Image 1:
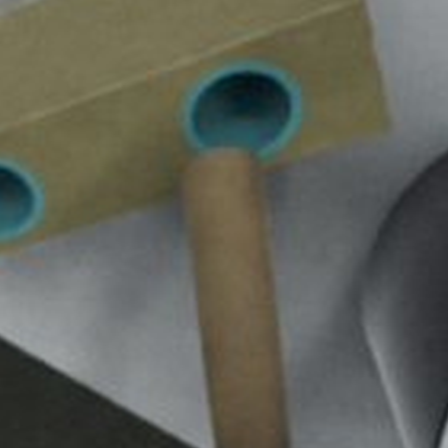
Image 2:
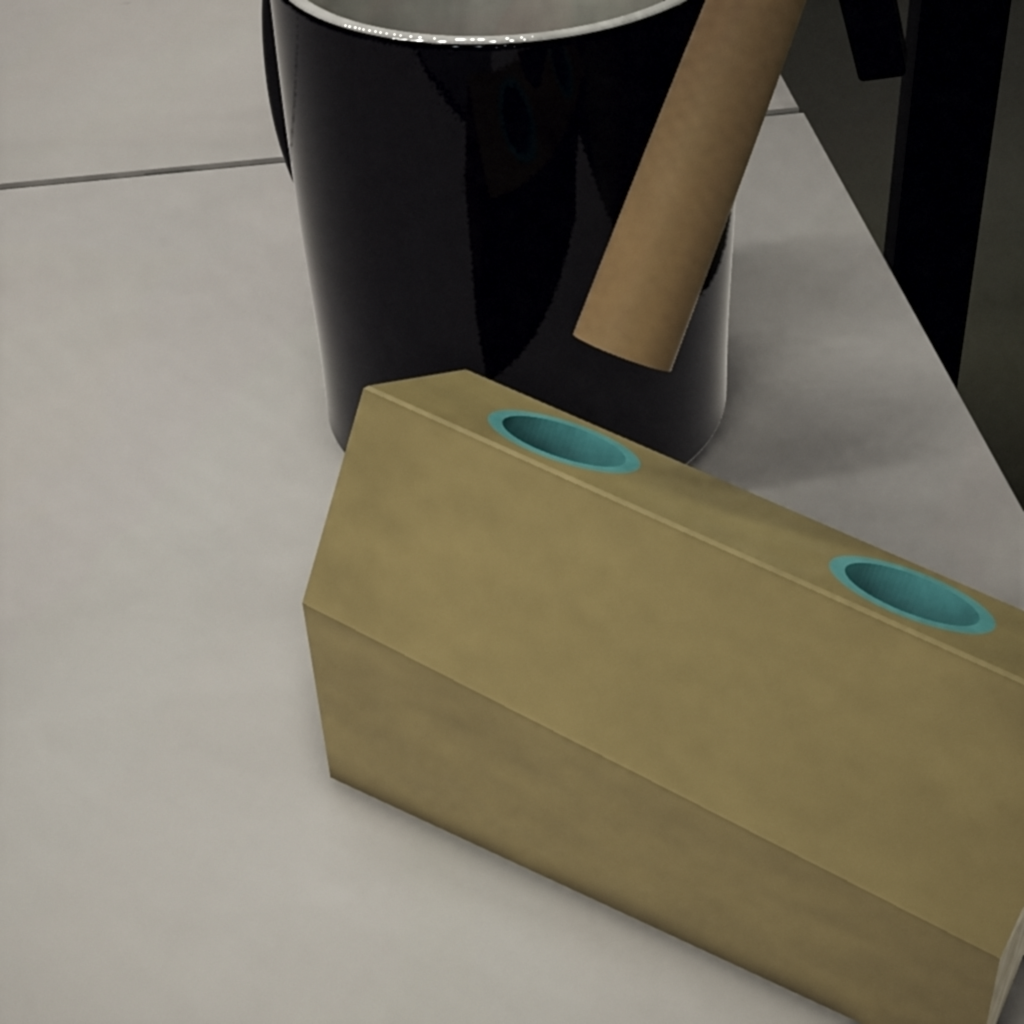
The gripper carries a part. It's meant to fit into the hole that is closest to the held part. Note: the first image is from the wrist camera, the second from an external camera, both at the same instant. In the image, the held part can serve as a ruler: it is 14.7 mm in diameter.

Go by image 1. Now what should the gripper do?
Tilt the part's back end 6° to the near side, pivoting on its leading end. Shift the part 5 mm right. Then push it straight in.
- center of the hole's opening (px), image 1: [241, 114]
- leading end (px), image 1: [222, 176]
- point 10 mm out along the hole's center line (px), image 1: [245, 151]
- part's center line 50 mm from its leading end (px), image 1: [249, 414]
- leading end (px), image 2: [622, 352]
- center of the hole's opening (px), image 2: [564, 440]
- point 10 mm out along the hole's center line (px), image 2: [585, 376]
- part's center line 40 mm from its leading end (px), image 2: [726, 77]
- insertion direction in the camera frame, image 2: [-0.29, 0.91, 0.30]
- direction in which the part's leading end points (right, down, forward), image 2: [-0.34, 0.92, 0.20]
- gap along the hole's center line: 16 mm
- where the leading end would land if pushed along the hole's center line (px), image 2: [588, 453]
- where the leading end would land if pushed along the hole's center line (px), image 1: [216, 118]
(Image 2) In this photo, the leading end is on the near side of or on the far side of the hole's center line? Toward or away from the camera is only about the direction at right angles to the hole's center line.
near side
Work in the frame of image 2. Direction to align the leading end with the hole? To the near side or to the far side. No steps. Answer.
far side
